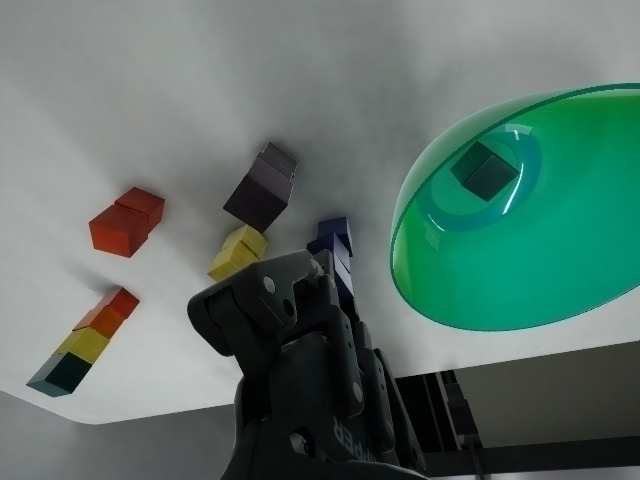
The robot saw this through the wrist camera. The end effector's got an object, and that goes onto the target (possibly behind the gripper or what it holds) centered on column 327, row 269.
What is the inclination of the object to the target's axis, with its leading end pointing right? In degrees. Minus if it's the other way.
-2
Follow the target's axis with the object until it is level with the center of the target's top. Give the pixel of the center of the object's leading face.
[326, 264]
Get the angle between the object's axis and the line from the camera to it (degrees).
33
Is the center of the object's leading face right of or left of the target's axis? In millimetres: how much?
0 mm
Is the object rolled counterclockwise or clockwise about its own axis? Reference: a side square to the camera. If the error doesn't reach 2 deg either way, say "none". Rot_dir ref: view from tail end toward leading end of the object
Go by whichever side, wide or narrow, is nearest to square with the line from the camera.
Counterclockwise
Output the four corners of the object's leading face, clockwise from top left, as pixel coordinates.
[302, 266], [333, 249], [350, 276], [320, 291]
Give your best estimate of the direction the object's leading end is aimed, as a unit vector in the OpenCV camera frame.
[0.00, -0.44, 0.90]
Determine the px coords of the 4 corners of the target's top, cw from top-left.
[303, 264], [333, 251], [350, 273], [321, 285]
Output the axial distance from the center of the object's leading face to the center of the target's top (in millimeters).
7
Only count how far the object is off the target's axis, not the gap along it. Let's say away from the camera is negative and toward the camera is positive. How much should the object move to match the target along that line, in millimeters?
-5 mm
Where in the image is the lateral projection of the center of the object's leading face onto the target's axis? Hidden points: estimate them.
[327, 276]
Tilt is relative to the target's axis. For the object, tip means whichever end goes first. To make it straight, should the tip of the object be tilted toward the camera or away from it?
The tip should be tilted 11° toward the camera.
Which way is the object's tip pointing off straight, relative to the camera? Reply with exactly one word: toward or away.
away
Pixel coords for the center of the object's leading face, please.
[326, 271]
